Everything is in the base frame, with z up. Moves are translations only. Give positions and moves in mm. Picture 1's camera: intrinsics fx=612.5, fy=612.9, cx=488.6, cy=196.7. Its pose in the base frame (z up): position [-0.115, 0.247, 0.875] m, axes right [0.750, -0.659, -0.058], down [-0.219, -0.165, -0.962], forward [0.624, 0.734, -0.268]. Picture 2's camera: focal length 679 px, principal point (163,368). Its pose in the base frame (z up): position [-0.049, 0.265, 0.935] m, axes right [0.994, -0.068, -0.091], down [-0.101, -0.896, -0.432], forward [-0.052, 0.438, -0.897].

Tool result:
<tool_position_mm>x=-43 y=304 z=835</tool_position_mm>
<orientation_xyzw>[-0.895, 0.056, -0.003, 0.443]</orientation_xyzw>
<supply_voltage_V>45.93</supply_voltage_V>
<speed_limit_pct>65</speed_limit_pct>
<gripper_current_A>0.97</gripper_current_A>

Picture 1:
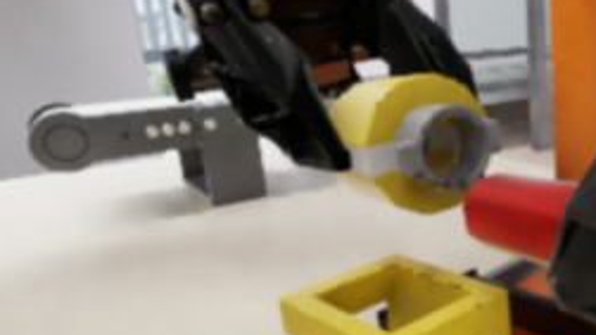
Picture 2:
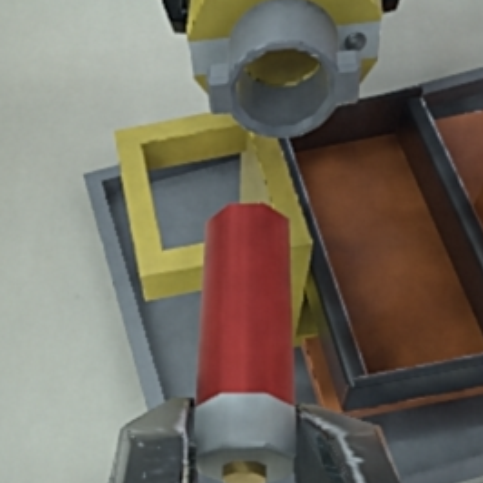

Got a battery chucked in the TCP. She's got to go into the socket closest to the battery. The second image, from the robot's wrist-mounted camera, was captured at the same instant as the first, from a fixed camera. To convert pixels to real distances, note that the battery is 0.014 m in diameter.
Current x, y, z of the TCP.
x=-43 y=304 z=835
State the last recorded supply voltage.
45.93 V
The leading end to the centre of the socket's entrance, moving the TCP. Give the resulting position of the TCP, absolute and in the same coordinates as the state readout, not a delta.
x=-35 y=325 z=844
